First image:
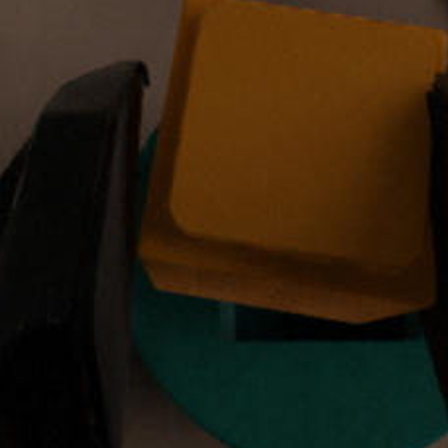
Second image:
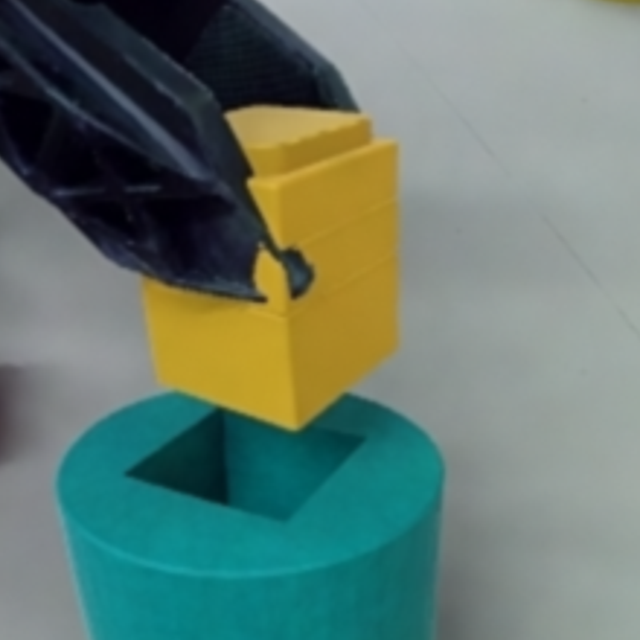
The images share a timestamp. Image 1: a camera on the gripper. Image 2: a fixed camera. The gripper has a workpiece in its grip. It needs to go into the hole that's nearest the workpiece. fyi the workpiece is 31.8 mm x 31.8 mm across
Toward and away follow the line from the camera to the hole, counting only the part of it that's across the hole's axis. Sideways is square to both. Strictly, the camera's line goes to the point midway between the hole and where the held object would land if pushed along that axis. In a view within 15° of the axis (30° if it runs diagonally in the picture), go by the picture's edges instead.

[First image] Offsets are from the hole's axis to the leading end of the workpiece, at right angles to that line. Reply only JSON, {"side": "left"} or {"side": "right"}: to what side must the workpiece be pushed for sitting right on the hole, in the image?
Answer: {"side": "right"}
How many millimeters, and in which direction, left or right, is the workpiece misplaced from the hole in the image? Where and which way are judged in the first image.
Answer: 6.4 mm, left
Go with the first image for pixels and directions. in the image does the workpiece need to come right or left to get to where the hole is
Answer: right
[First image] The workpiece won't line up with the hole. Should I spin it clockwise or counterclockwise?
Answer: Spin it 9° counterclockwise.
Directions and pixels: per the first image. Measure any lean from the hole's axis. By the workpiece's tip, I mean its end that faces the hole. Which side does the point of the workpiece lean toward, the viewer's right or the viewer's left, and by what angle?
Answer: The viewer's left, 9°
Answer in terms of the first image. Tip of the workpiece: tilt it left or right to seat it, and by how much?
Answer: Right by 9°
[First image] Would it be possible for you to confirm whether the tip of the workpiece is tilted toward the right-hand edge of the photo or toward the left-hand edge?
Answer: It is tilted toward the left-hand edge.
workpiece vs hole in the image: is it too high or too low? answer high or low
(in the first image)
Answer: high
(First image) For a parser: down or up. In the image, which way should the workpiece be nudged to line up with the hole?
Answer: down
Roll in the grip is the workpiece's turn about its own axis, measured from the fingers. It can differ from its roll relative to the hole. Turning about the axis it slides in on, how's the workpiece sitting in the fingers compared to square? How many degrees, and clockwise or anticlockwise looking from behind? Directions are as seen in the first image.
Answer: 9 degrees clockwise
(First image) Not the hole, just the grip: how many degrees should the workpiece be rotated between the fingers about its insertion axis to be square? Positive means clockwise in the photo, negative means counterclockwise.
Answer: -9°
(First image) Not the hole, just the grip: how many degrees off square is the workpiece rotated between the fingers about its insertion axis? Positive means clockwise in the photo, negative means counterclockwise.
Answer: 9°
